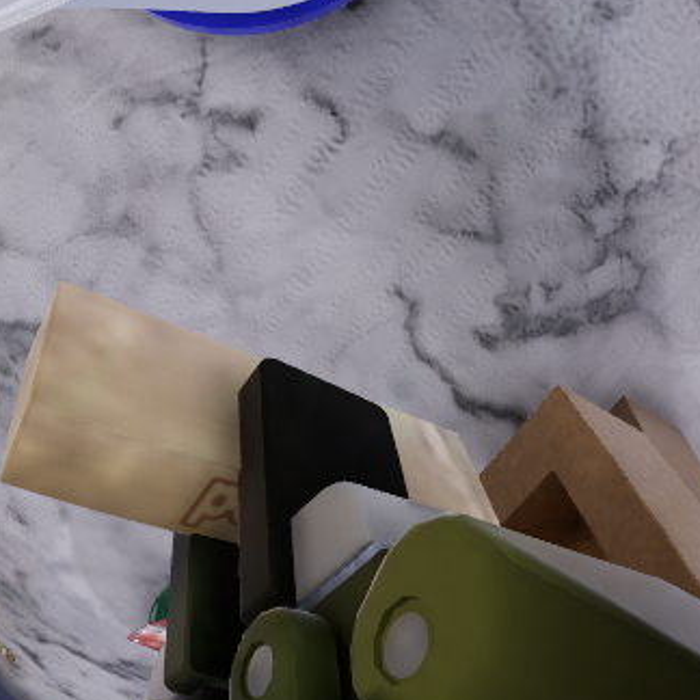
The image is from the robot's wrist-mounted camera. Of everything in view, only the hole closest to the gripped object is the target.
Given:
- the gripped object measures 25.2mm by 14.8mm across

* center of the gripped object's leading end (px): [455, 508]
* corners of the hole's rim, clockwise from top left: [553, 468], [611, 565], [547, 624], [500, 525]
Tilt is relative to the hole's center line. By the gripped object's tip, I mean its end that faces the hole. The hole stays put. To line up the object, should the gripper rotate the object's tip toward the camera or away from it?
Rotate the tip 4° toward the camera.
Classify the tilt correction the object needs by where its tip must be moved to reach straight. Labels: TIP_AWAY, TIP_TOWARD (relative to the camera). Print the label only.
TIP_TOWARD
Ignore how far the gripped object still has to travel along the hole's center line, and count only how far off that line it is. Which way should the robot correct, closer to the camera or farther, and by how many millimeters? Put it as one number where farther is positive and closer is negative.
+6.1 mm
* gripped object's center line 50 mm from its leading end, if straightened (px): [195, 413]
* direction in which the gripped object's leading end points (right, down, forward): [0.83, 0.34, 0.44]
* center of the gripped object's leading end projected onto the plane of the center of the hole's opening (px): [572, 547]
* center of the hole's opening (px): [551, 544]
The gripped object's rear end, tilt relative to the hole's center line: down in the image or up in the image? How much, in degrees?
down, 3°
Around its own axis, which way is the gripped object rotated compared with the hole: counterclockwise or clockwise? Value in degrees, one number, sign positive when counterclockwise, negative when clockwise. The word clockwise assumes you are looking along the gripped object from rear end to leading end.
-5
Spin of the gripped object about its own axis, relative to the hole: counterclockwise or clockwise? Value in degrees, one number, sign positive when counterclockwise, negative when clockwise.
-5
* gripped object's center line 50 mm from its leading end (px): [197, 432]
